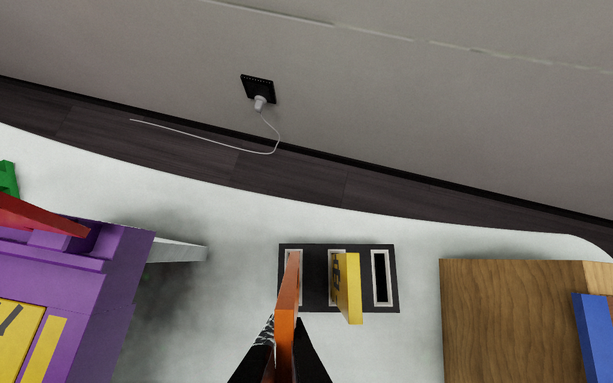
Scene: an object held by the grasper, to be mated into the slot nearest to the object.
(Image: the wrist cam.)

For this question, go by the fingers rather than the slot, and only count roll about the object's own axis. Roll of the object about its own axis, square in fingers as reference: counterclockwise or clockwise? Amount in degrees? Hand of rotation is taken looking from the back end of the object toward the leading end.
1.1 degrees clockwise
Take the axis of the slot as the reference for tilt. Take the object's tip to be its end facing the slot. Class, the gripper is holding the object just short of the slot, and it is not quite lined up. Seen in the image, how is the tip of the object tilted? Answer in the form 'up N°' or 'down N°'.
up 13.8°
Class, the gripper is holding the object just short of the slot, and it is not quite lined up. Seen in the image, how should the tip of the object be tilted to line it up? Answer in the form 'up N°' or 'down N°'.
down 13.8°
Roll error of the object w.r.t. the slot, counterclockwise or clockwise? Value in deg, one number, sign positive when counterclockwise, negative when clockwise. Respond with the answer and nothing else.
-0.1
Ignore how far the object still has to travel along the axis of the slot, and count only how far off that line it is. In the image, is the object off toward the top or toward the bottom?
Top
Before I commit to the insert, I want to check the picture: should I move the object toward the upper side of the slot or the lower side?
Move it toward the lower side in the picture.
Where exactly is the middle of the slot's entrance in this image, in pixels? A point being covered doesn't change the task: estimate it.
(293, 276)
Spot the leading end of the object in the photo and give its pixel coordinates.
(294, 274)
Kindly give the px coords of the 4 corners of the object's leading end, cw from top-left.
(290, 251), (299, 251), (299, 297), (289, 297)
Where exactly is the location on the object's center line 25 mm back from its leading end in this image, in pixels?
(292, 287)
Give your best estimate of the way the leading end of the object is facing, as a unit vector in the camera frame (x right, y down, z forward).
[-0.01, 0.03, 1.00]
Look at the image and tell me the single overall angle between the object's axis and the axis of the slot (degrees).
13.8
